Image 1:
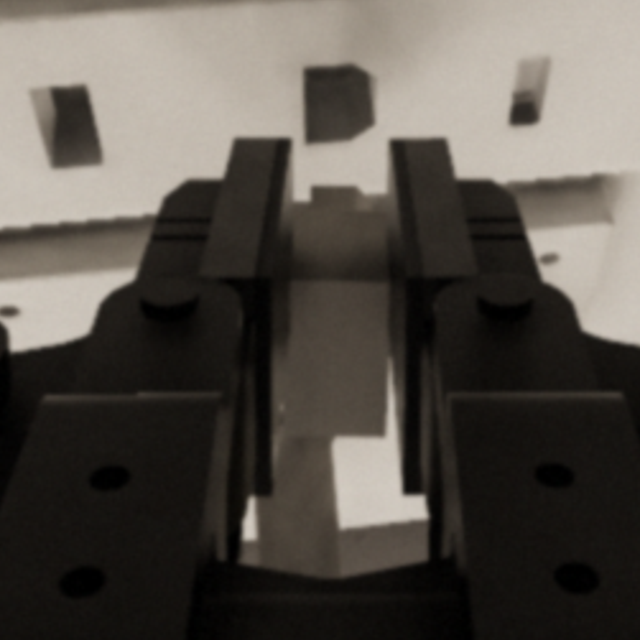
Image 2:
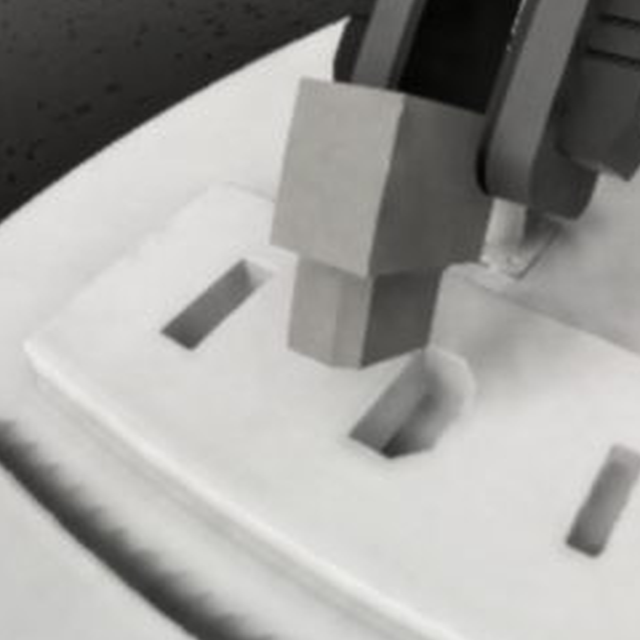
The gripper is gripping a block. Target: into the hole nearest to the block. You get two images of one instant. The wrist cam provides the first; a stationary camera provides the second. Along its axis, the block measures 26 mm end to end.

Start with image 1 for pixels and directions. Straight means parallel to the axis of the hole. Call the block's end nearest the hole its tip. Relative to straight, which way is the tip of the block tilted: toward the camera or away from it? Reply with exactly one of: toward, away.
away
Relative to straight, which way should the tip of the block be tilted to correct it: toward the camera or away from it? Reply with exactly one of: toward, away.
toward
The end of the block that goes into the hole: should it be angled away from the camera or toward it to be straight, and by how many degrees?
Toward the camera, 30°
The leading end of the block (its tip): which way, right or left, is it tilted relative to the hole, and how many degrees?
Right, 4°
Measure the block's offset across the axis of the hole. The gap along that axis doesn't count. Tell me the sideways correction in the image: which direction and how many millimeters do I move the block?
Right, 2.1 mm
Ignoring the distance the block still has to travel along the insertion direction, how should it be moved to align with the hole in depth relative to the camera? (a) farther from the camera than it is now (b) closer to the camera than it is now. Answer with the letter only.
b
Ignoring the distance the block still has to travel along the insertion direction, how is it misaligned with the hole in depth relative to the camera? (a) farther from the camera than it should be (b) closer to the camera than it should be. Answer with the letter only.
a
